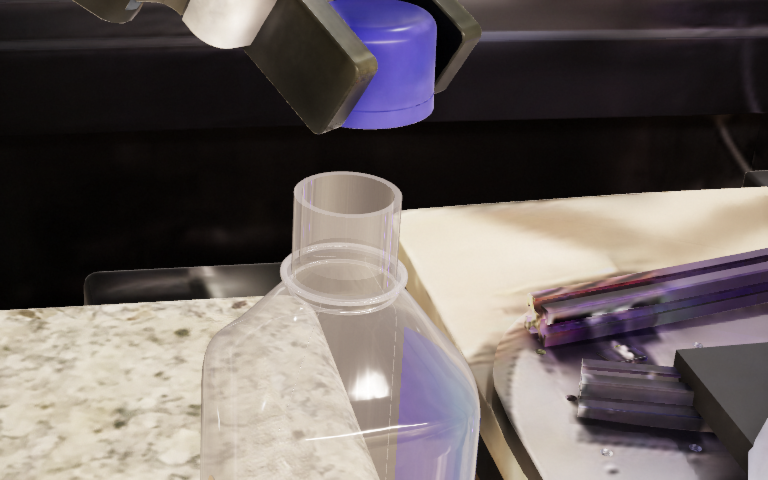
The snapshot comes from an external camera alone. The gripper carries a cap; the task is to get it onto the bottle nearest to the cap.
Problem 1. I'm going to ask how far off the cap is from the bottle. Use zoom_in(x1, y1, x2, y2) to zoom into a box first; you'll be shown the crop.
zoom_in(200, 0, 540, 340)
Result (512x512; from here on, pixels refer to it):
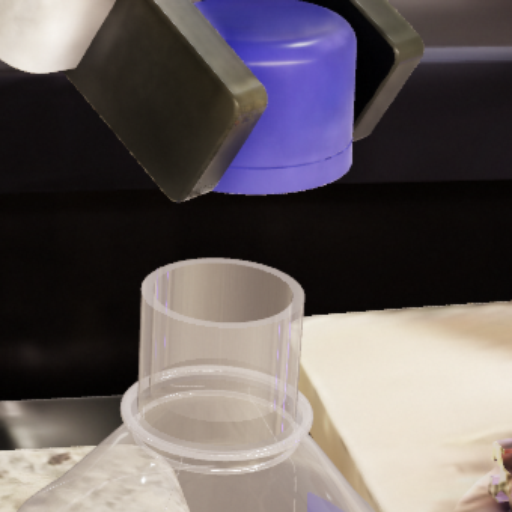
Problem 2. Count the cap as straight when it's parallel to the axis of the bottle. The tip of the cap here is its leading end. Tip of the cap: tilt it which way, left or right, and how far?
3° to the left
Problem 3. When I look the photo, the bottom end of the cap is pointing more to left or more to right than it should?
right
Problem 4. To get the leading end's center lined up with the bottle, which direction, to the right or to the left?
left
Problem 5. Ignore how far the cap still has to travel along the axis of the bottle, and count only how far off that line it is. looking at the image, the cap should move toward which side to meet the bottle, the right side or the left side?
the left side
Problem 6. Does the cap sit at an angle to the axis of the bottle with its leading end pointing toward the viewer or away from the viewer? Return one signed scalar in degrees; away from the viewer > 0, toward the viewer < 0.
-3
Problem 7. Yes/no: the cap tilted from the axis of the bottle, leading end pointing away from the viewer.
no
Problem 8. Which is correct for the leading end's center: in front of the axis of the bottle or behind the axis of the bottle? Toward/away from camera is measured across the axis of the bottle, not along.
behind
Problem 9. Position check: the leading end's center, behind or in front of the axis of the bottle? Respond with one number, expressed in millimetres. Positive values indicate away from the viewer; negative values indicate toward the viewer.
2
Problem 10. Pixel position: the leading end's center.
(252, 161)
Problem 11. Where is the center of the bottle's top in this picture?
(223, 291)
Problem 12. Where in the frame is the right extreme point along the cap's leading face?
(351, 163)
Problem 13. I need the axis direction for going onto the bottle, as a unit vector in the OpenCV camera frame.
[-0.06, 0.89, 0.45]
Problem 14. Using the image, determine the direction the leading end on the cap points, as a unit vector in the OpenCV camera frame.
[-0.02, 0.91, 0.41]
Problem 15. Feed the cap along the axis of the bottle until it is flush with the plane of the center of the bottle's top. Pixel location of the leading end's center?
(244, 288)
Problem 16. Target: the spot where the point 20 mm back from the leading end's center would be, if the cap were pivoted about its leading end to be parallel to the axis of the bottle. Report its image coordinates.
(260, 34)
